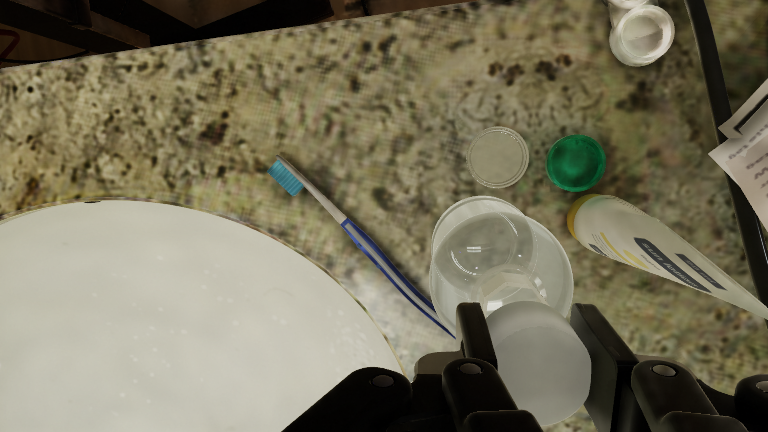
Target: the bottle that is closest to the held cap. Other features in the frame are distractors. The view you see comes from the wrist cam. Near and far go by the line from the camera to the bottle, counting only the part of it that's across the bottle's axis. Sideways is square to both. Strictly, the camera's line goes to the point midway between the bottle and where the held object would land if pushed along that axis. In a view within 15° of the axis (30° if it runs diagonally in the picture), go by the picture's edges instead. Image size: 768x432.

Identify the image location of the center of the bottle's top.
(515, 314)

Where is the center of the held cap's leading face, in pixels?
(524, 348)

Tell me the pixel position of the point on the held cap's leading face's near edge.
(505, 304)

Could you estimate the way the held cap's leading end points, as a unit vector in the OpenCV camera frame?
[0.04, -0.18, 0.98]

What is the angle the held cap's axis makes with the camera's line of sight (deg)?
26

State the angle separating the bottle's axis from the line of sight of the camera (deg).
17

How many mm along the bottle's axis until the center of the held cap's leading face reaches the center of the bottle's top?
30.2 mm

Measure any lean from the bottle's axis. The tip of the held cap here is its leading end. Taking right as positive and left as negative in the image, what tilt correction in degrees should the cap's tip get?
2°

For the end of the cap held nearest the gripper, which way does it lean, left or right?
right

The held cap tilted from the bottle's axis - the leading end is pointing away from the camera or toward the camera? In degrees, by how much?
6 degrees toward

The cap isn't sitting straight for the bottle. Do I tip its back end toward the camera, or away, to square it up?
Toward

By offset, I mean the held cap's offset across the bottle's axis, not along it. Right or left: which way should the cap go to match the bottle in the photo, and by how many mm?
Right, 1.4 mm

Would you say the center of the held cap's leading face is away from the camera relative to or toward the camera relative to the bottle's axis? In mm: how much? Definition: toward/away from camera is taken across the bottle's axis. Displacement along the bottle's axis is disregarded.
0.7 mm away

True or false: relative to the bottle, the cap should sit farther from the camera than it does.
False

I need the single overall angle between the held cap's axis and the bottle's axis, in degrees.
6
